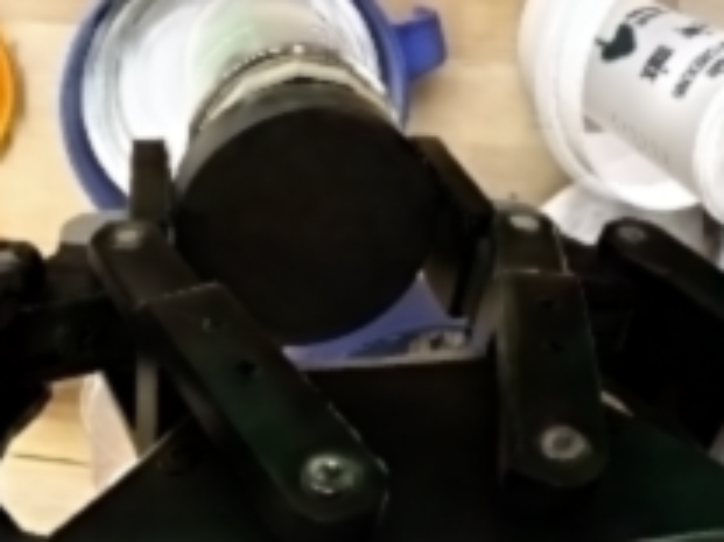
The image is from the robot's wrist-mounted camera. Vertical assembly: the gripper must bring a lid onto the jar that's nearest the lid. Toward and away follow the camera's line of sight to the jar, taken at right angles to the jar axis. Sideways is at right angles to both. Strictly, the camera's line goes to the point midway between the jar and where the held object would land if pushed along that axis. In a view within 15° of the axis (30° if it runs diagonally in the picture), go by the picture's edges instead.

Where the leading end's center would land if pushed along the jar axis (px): [286, 172]
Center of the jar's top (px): [303, 168]
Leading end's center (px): [297, 206]
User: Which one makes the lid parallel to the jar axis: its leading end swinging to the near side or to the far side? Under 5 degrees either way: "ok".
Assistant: ok
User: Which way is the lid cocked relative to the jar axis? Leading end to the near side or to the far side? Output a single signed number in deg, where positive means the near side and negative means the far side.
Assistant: 2
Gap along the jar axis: 17.4 mm
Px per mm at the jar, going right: 4.7
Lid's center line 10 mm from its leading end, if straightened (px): [304, 228]
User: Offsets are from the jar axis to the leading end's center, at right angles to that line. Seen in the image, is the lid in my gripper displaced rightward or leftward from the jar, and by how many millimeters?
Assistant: Leftward, 3.7 mm
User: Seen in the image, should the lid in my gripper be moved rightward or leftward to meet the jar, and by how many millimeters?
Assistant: Rightward, 3.7 mm
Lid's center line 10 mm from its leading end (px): [306, 229]
